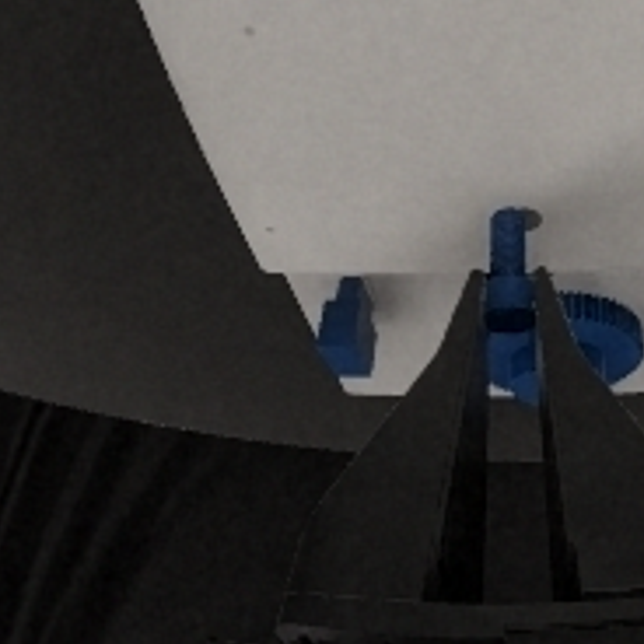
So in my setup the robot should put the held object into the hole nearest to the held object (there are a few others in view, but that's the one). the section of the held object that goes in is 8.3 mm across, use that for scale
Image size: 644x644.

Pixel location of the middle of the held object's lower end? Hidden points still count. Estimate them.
(508, 218)
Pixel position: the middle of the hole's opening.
(523, 220)
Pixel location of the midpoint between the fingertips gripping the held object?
(512, 288)
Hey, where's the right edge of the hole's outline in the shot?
(542, 220)
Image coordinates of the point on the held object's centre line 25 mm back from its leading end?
(508, 307)
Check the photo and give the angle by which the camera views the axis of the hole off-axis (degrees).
50°
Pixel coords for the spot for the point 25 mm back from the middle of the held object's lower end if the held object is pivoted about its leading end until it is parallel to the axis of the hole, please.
(508, 305)
